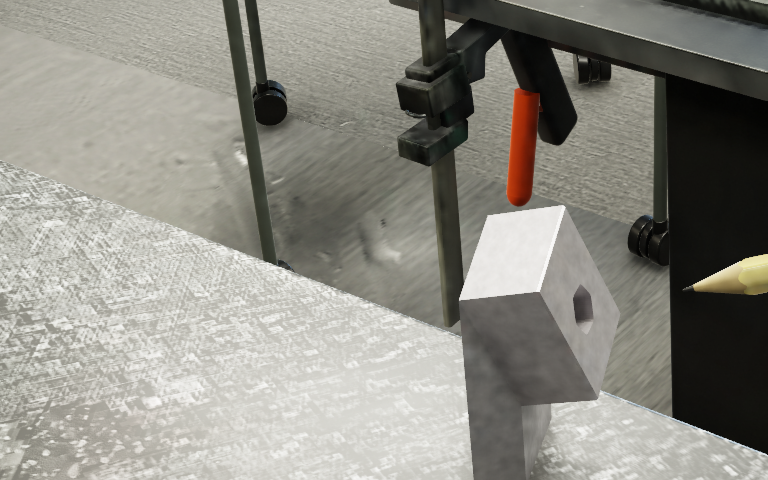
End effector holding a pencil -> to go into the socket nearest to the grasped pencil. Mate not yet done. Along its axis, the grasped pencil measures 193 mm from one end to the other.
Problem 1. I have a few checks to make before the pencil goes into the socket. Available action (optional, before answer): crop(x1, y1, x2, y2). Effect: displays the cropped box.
crop(468, 160, 768, 460)
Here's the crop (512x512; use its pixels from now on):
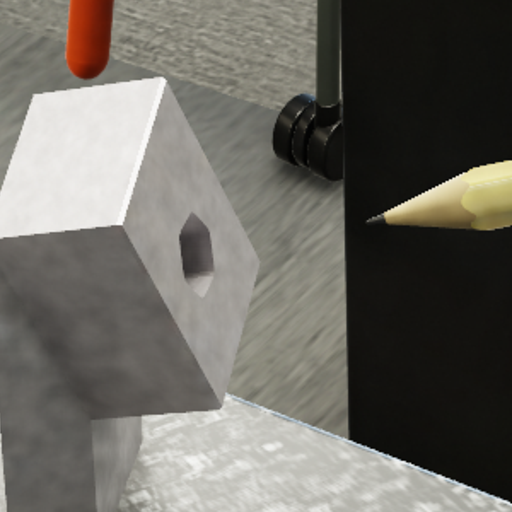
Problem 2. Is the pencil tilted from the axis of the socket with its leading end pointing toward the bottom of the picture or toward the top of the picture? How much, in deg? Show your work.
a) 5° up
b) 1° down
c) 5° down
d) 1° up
Leading end at [366, 222]
10 mm back along its center line: [436, 208]
If it were straight, that would be at [437, 214]
The difference has a component of 6.8 px toward the top of the picture
At about 7.61 px/mm, that's 6.8 / 7.61 = 0.9 mm
Its rear end leans asin(0.9 / 10) = 5° that way, so its leading end points toward the bottom of the picture
=> c
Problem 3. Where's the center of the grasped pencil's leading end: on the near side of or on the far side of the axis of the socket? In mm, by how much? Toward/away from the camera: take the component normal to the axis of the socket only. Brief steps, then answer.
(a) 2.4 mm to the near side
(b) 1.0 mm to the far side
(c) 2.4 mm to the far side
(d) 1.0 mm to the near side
Leading end at [366, 222], socket at [197, 254]
Gap along the axis ≈ 24.4 mm
Pushed straight in, it lands at [198, 240]
Its miss has a component of 2.8 px to the far side
Scale that way ≈ 2.94 px/mm
Offset = 2.8 / 2.94 = 1.0 mm
=> b
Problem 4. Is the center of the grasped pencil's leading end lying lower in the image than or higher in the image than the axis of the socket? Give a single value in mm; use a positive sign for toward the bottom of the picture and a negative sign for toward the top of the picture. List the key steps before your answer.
Leading end at [366, 222], socket at [197, 254]
Gap along the axis ≈ 24.4 mm
Pushed straight in, it lands at [198, 240]
Its miss has a component of 14.1 px toward the top of the picture
Scale that way ≈ 7.3 px/mm
Offset = 14.1 / 7.3 = 1.9 mm
=> -1.9
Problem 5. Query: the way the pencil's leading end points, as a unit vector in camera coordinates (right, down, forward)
[-0.85, 0.20, 0.49]
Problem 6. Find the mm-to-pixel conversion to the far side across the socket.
2.9
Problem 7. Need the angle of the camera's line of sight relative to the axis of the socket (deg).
66
